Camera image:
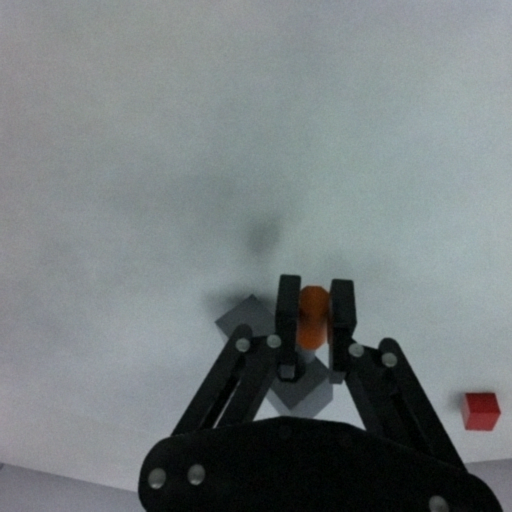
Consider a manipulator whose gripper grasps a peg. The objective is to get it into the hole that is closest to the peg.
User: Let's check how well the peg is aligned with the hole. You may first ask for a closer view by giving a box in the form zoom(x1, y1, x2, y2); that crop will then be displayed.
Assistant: zoom(240, 280, 380, 420)
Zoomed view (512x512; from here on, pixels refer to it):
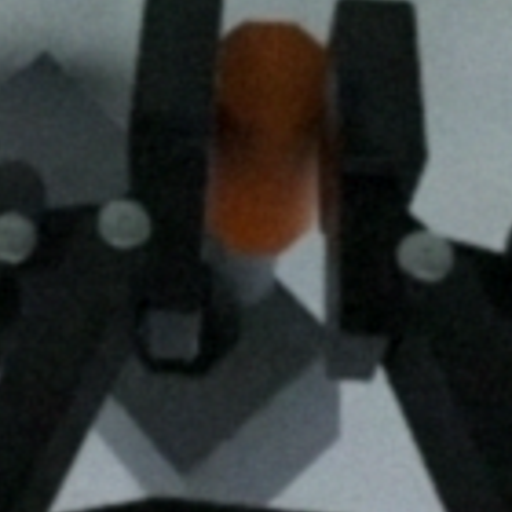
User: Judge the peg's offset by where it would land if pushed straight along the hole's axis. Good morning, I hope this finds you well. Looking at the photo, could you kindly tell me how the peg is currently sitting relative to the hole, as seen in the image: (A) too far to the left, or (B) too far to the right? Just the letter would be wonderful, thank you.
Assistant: B
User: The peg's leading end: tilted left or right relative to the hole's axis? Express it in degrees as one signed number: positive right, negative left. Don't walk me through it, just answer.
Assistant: -5.0
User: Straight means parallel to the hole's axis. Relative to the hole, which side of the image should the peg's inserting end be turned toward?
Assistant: Right
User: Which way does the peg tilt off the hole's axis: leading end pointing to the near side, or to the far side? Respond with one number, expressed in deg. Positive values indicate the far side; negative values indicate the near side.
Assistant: +1.2
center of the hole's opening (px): [179, 315]
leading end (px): [247, 298]
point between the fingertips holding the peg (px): [271, 37]
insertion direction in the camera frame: [0.15, 0.65, 0.74]
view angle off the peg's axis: 24.6 degrees
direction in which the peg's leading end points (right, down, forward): [0.06, 0.65, 0.76]
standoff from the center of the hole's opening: 0.2 cm
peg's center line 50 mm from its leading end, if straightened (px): [224, 89]
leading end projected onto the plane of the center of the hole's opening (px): [248, 305]
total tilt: 5.1 degrees
